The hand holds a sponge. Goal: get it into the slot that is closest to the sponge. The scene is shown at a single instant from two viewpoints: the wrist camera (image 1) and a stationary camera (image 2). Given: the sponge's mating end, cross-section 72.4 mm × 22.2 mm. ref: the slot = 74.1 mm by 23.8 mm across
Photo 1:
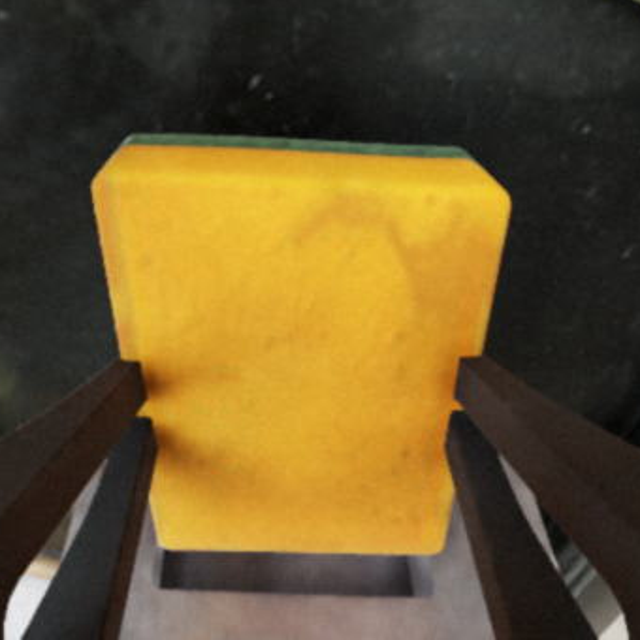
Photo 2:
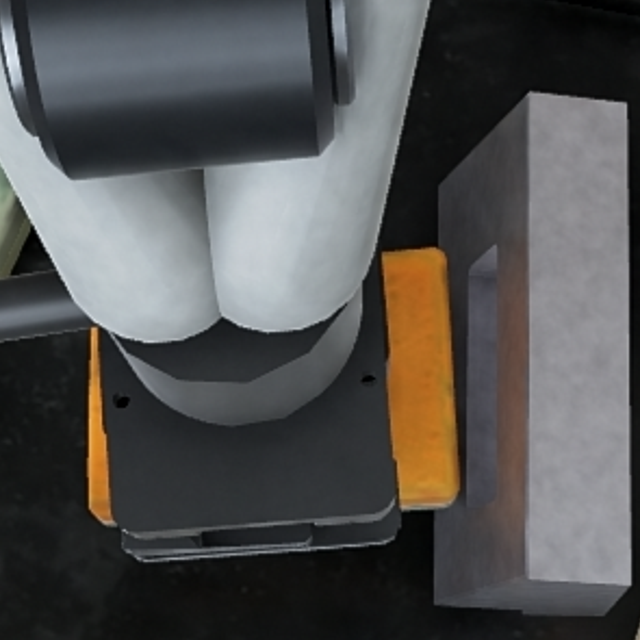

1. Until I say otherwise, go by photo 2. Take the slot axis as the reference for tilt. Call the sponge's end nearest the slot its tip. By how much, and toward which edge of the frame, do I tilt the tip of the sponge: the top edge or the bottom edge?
8° toward the bottom edge

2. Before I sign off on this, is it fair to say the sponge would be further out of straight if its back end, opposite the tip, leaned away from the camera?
Yes

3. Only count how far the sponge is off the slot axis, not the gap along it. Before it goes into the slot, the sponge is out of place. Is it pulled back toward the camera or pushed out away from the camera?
Pushed out
